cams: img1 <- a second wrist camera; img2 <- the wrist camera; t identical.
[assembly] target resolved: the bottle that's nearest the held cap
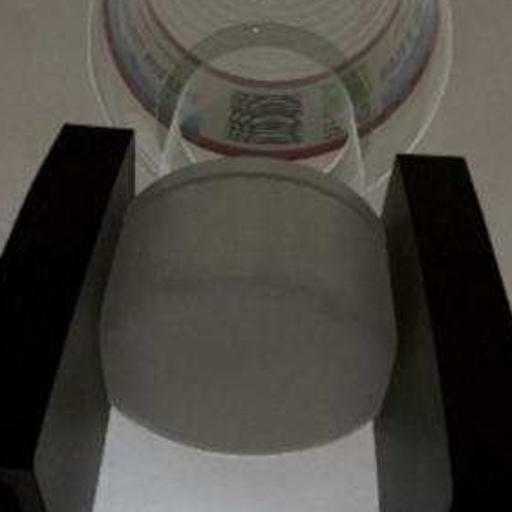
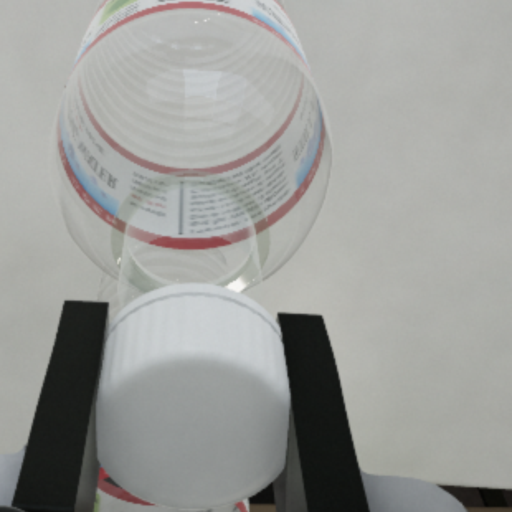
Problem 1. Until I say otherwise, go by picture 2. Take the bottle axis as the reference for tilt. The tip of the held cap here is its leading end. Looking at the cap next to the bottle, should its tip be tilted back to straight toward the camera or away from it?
Its tip should be tilted back toward the camera.

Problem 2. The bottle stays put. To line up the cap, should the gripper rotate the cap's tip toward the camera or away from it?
Rotate the tip 5° toward the camera.

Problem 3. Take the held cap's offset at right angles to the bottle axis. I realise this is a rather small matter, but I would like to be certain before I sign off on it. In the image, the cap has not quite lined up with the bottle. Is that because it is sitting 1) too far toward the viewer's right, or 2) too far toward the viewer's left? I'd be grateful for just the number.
1
